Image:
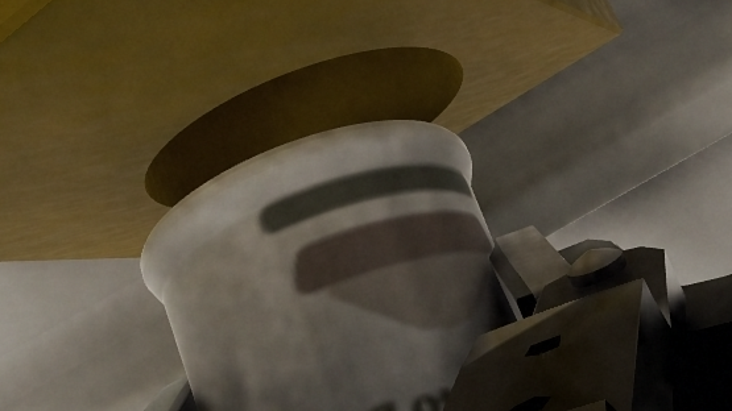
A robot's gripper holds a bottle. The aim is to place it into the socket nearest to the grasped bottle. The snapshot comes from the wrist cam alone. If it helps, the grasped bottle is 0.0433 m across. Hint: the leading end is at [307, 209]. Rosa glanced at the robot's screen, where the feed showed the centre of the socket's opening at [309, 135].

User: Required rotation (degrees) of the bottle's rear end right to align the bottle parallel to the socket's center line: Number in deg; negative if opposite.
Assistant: 0
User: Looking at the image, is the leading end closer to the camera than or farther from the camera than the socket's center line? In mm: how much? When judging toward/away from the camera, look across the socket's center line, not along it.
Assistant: 4 mm closer
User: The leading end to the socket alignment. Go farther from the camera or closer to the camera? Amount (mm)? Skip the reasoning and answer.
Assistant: 4 mm farther
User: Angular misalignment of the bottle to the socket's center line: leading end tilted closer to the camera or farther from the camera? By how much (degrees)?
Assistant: 5° farther
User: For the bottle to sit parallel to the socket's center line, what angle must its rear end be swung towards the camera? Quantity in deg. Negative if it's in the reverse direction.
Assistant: -5
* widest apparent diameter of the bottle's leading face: 346 px
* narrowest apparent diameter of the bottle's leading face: 126 px
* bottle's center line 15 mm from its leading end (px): [347, 319]
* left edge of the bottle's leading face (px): [144, 272]
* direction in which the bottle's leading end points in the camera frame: [-0.36, -0.81, 0.47]
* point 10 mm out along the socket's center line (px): [335, 201]
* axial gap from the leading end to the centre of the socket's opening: 11 mm
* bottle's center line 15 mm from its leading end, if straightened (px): [349, 321]
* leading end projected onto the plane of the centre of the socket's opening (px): [279, 134]
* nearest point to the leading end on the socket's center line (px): [337, 207]
